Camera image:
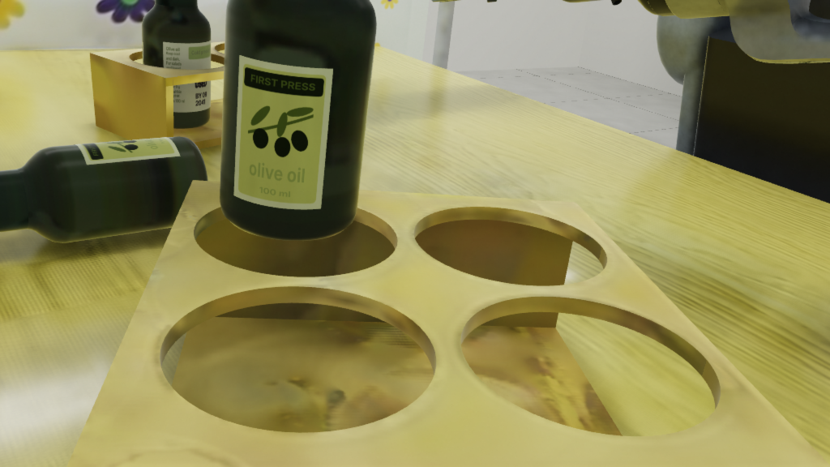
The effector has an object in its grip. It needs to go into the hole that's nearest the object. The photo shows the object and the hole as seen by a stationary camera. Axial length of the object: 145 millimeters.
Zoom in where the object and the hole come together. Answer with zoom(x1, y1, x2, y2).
zoom(160, 0, 550, 390)
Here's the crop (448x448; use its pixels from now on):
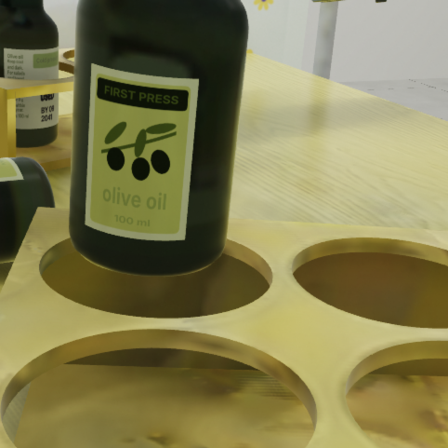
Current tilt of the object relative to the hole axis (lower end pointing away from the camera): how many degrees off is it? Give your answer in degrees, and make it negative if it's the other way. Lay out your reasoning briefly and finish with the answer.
If it were straight, the object would be seen about 68° from end-on
It's seen about 67° from end-on
Its tail end leans 68 - 67 = 1° closer to the camera, so its lower end points farther from the camera
=> 1
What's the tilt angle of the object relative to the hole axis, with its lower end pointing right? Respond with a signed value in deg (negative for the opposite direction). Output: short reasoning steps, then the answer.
Lower end at [147, 250]
50 mm back along its center line: [158, 87]
If it were straight, that would be at [155, 86]
The difference has a component of 3.8 px right
At about 3.59 px/mm, that's 3.8 / 3.59 = 1.1 mm
Its tail end leans asin(1.1 / 50) = 1° that way, so its lower end points left
=> -1
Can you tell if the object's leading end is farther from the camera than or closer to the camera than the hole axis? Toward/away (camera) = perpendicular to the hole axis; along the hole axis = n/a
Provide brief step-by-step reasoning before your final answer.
Lower end at [147, 250], hole at [158, 267]
Gap along the axis ≈ 2.8 mm
Pushed straight in, it lands at [147, 258]
Its miss has a component of 7.5 px farther from the camera
Scale that way ≈ 1.29 px/mm
Offset = 7.5 / 1.29 = 5.8 mm
=> farther
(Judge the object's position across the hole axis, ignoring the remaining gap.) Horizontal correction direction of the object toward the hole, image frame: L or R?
R
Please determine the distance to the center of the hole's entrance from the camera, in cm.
27.2 cm
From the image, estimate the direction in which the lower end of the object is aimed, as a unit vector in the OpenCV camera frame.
[-0.13, 0.91, 0.39]
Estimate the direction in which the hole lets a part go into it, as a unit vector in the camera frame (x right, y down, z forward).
[-0.10, 0.92, 0.38]
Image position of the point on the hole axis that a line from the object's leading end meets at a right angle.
[158, 258]
